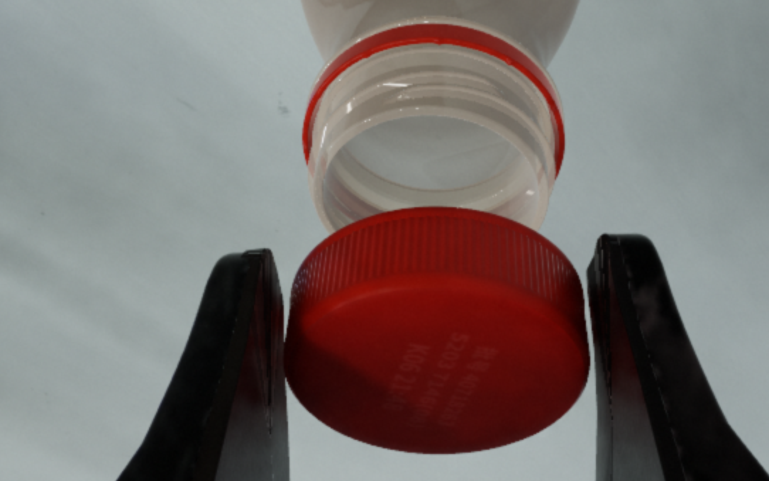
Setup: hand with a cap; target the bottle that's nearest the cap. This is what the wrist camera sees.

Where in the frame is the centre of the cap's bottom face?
(436, 312)

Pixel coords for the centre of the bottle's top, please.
(429, 203)

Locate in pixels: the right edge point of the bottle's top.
(549, 208)

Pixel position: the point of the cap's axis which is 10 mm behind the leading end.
(435, 371)

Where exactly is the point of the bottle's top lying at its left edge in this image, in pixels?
(311, 198)

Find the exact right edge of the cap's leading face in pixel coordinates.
(581, 316)

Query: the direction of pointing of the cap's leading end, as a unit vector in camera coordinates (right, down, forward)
[0.03, -0.77, 0.64]

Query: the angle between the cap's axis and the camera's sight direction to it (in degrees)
51

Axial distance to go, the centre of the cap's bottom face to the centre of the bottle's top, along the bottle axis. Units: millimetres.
15.5 mm

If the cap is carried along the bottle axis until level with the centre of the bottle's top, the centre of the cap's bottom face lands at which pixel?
(439, 230)

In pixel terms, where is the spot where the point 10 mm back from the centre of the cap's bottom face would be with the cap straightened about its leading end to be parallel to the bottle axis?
(433, 372)

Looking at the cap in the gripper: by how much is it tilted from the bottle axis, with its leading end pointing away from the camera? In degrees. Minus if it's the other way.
1

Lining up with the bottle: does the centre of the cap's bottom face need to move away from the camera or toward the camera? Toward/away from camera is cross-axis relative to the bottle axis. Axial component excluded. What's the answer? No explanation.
Toward

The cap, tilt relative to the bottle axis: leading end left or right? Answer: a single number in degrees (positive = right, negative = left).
-1

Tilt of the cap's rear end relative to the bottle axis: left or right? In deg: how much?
1° right
